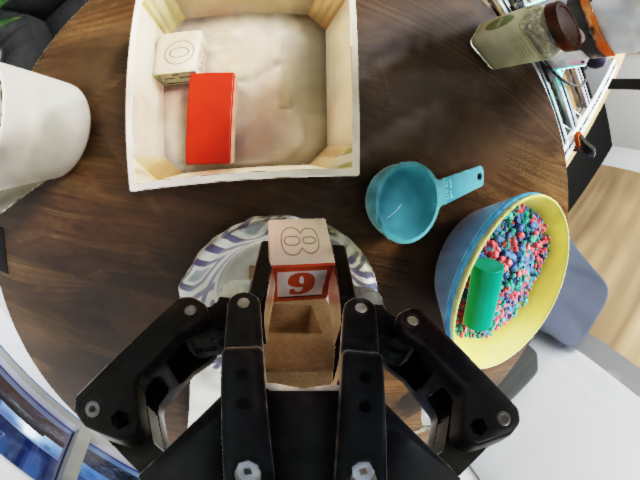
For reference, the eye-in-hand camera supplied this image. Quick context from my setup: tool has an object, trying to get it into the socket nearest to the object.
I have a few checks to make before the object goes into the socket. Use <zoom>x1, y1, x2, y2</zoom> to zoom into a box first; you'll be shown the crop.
<zoom>210, 180, 370, 340</zoom>
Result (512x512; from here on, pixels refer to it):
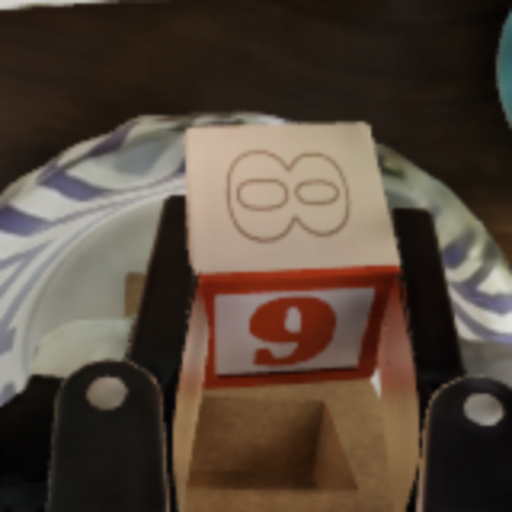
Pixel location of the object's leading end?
(276, 309)
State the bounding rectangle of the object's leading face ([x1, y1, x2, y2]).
[187, 237, 375, 390]
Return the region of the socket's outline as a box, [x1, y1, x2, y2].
[172, 393, 360, 490]
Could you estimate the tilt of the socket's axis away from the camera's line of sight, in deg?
58°
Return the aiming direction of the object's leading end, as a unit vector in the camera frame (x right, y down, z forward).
[-0.12, 0.67, 0.74]
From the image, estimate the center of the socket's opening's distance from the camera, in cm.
16.1 cm
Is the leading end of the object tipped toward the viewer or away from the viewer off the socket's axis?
away
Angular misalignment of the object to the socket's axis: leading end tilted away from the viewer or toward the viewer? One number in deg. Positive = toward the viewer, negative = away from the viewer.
-32
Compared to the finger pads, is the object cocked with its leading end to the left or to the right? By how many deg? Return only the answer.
left, 1°
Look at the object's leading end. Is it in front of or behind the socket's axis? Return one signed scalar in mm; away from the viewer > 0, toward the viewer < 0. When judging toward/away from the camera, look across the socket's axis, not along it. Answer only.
+0.2
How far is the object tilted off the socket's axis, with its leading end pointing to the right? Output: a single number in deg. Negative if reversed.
+1
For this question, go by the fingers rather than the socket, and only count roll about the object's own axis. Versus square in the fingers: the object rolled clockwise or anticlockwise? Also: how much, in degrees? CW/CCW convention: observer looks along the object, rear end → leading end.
anticlockwise, 8°
